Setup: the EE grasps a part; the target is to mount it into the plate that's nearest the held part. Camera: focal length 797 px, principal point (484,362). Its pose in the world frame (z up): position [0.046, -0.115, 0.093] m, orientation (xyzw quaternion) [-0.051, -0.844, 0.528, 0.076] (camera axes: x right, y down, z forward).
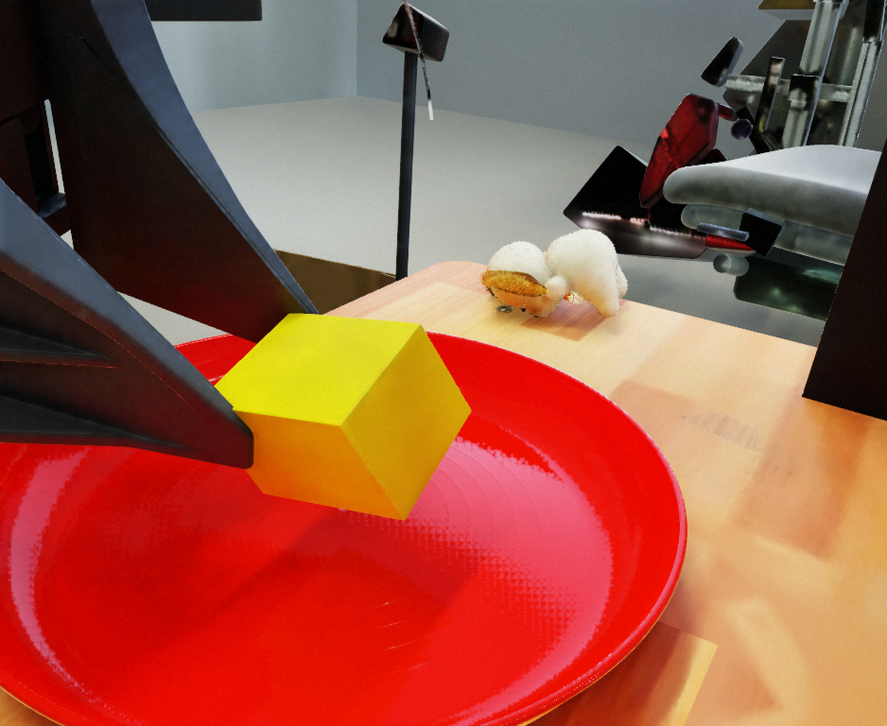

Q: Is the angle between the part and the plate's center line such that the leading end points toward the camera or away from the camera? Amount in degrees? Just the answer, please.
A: away, 7°

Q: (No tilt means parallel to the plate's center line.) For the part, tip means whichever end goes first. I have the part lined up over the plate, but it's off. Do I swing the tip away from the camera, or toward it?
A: Toward the camera.

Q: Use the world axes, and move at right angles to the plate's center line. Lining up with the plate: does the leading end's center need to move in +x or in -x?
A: +x

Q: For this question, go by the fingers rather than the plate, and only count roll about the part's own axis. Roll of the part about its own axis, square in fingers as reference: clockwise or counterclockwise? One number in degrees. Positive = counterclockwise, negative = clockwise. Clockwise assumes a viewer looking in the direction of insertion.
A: -6

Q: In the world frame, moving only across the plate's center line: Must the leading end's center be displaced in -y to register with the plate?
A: yes

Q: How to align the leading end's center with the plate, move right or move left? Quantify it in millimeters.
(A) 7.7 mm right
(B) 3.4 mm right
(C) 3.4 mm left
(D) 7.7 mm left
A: D

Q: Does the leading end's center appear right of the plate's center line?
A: yes

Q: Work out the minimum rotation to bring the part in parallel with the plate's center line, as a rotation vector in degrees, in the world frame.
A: [7, -14, 0]

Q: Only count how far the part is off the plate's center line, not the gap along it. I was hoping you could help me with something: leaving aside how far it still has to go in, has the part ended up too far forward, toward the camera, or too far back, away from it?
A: forward

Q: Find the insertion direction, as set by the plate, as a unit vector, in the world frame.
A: [0.00, 0.00, -1.00]

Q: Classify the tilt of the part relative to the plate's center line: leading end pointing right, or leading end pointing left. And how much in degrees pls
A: right, 14°

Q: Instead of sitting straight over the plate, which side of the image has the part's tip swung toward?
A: Right

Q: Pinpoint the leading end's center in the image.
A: (370,450)

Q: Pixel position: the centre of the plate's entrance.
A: (340,460)

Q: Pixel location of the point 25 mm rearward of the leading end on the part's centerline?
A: (346,369)

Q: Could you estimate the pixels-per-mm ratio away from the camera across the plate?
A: 2.0

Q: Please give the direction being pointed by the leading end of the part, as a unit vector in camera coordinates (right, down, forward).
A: [0.15, 0.82, 0.56]

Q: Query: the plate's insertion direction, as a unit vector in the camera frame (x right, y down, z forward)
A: [-0.07, 0.90, 0.43]

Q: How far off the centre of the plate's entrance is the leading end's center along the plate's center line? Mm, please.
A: 10.5 mm

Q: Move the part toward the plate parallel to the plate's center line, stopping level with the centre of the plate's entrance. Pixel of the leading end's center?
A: (369,485)

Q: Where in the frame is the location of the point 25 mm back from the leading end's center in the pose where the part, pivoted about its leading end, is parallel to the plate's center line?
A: (371,360)

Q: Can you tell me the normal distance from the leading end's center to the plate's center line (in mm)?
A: 14.3 mm
